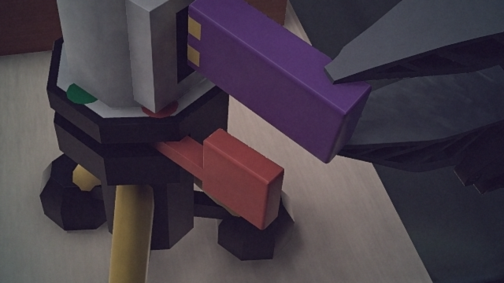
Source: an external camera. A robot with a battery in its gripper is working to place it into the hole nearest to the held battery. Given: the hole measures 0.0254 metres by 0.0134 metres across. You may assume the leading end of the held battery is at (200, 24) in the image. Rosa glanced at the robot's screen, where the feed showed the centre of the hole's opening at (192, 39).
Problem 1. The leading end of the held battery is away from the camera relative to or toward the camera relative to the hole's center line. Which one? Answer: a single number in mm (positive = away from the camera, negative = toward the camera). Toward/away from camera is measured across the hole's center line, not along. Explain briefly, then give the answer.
Leading end at (200, 24), hole at (192, 39)
Gap along the axis ≈ 5.2 mm
Pushed straight in, it lands at (186, 16)
Its miss has a component of 17.0 px toward the camera
Scale that way ≈ 1.98 px/mm
Offset = 17.0 / 1.98 = 8.6 mm
Answer: -8.6

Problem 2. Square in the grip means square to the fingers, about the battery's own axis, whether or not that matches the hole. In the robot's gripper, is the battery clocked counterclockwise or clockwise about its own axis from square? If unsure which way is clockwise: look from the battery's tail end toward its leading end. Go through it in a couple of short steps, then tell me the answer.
Across its leading end, its midline runs from (185, 36) to (215, 12)
Square in the fingers, that would run from (185, 34) to (214, 14)
So it's rolled about 8° counterclockwise
Answer: counterclockwise

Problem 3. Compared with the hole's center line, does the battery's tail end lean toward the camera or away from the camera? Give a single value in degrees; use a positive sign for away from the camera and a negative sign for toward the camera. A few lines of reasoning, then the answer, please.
If it were straight, the battery would be seen about 58° from end-on
It's seen about 65° from end-on
Its tail end leans 65 - 58 = 7° away from the camera, so its leading end points toward the camera
Answer: 7

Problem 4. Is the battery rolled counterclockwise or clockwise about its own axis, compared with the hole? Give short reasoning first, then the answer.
Across its leading end, its midline runs from (185, 36) to (215, 12)
Matched to the hole, that would run from (185, 34) to (214, 14)
So it's rolled about 8° counterclockwise
Answer: counterclockwise

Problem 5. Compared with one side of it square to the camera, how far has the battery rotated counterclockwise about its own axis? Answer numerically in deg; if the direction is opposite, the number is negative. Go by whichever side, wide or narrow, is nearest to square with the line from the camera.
-35
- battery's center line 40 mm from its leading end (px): (320, 107)
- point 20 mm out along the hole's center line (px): (247, 71)
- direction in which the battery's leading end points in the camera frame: [-0.78, -0.57, 0.27]
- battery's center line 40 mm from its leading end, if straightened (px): (323, 92)
